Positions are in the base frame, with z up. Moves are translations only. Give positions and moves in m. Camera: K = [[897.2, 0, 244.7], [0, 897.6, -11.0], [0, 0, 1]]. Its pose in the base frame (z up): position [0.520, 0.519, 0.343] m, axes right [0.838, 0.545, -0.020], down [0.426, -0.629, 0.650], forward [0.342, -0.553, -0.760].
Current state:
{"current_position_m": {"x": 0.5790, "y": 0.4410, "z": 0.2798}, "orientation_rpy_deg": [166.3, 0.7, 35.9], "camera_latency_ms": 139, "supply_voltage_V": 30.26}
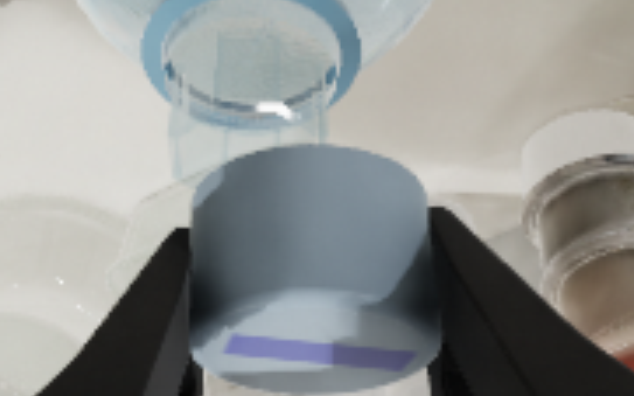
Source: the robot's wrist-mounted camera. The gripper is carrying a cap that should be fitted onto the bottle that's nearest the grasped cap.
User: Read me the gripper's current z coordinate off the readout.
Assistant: 0.2798
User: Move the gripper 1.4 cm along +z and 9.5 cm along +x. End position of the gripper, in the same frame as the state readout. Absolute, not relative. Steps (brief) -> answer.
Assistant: Now at {"x": 0.5790, "y": 0.4410, "z": 0.2798}
Move by {"x": 0.0950, "y": 0.0000, "z": 0.0140}
x: 0.5790 + 0.0950 = 0.6740
y: 0.4410 + 0.0000 = 0.4410
z: 0.2798 + 0.0140 = 0.2938
So: {"x": 0.6740, "y": 0.4410, "z": 0.2938}
